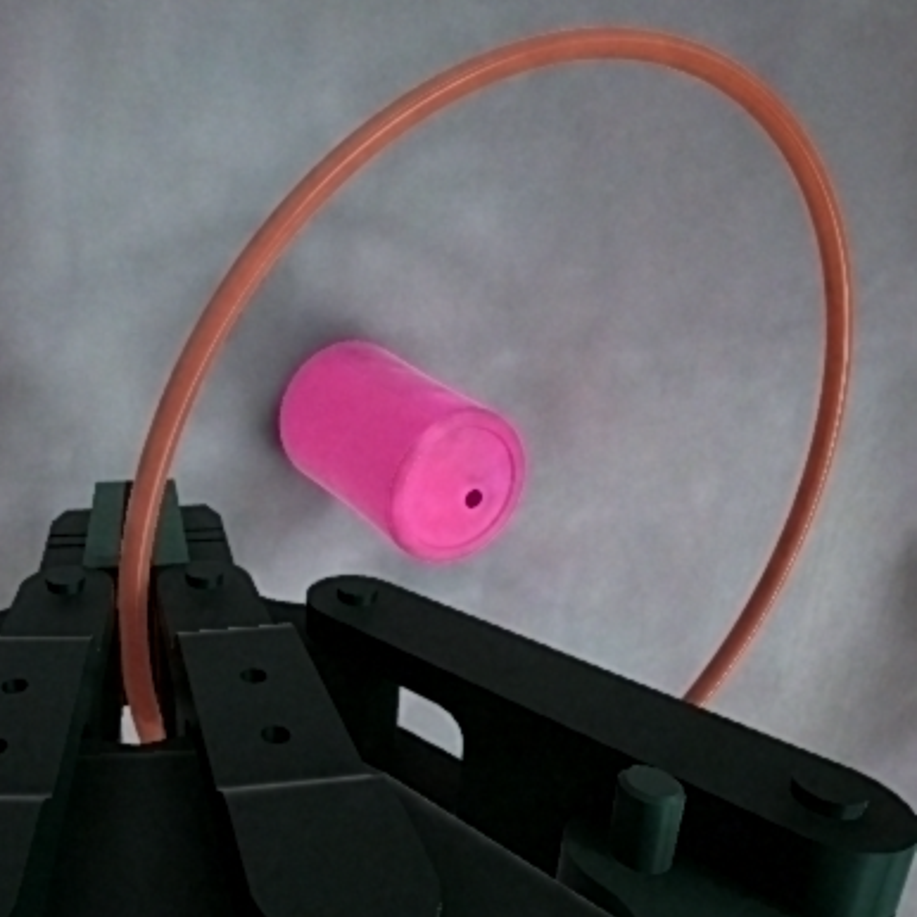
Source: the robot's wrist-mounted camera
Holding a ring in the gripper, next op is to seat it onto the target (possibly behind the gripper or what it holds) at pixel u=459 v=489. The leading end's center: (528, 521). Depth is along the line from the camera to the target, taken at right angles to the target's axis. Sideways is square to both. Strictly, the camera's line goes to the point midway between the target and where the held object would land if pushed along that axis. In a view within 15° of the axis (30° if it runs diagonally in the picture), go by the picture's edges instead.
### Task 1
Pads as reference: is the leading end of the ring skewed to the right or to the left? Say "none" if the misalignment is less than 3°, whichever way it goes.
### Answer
Left

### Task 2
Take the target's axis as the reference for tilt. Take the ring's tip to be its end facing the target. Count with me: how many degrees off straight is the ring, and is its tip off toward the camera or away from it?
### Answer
4.6 degrees, toward the camera.

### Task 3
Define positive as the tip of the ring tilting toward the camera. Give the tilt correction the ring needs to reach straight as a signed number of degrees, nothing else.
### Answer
-4.6

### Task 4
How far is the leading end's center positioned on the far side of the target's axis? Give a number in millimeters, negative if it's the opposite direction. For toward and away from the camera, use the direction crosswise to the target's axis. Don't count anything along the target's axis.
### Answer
8

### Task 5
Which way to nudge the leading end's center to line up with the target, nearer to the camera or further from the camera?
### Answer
Nearer
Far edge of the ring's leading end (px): (735, 635)
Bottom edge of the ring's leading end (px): (314, 886)
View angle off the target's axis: 42.7°
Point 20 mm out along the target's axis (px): (543, 534)
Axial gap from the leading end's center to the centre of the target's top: 9 mm
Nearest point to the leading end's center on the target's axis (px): (493, 507)
